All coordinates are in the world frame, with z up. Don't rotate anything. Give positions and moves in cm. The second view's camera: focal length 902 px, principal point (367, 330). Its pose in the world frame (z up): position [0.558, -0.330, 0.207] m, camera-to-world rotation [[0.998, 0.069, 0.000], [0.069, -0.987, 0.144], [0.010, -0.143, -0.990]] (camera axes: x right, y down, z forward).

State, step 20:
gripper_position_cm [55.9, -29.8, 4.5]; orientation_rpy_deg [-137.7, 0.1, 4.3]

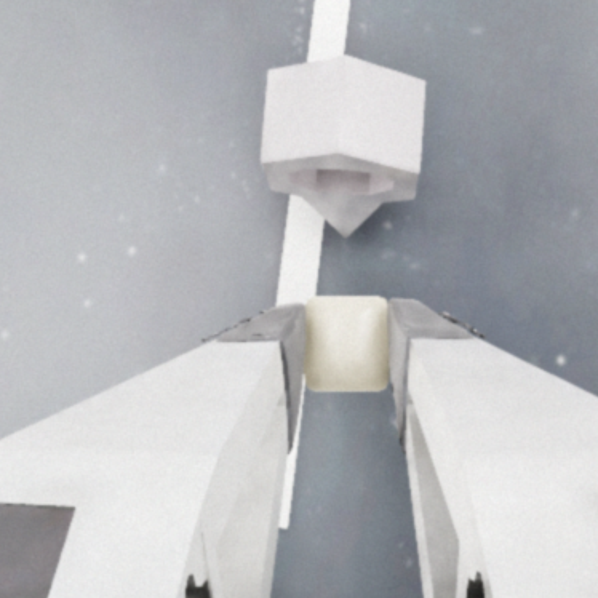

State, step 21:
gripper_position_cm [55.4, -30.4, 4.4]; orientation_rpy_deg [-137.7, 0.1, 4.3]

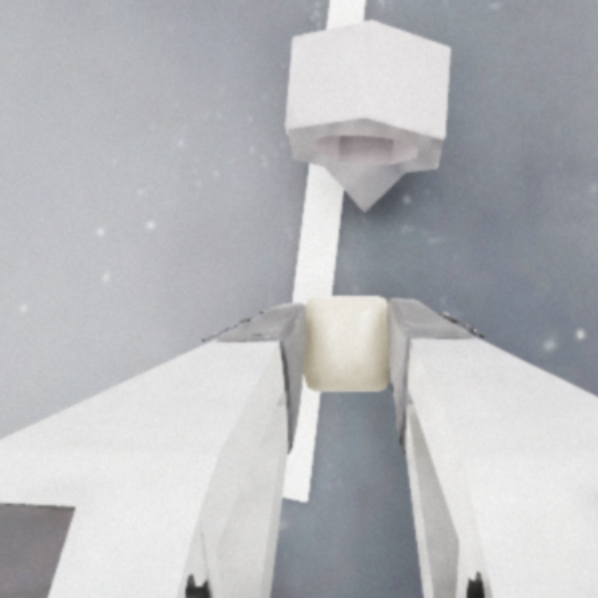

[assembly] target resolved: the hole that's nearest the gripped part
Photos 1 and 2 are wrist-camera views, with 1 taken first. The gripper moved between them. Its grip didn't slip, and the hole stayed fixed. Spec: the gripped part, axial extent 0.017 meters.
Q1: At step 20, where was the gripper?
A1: [55.9, -29.8, 4.5]
